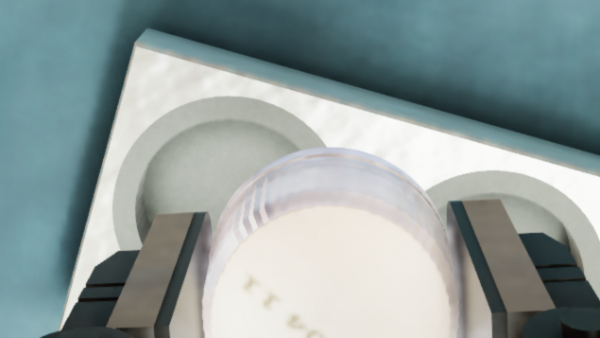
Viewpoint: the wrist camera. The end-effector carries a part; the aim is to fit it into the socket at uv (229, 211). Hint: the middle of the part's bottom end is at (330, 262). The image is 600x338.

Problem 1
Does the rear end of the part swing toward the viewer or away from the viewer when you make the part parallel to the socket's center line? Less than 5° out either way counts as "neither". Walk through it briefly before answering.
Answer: If it were straight, the part would be seen about 22° from end-on
It's seen about 22° from end-on
Its rear end leans 22 - 22 = 0°
So: neither

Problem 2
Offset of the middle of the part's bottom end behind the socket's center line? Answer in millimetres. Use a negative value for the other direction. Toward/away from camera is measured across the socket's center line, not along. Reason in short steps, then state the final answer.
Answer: Leading end at (330, 262), socket at (229, 211)
Gap along the axis ≈ 43.6 mm
Pushed straight in, it lands at (325, 169)
Its miss has a component of 50.8 px toward the viewer
Scale that way ≈ 5.45 px/mm
Offset = 50.8 / 5.45 = 9.3 mm
So: -9.3
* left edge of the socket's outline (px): (134, 202)
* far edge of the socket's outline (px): (221, 301)
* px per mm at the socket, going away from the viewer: 5.4
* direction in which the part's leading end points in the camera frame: [0.01, -0.14, 0.99]
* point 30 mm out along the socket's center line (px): (215, 277)
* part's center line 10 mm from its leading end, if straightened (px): (331, 292)
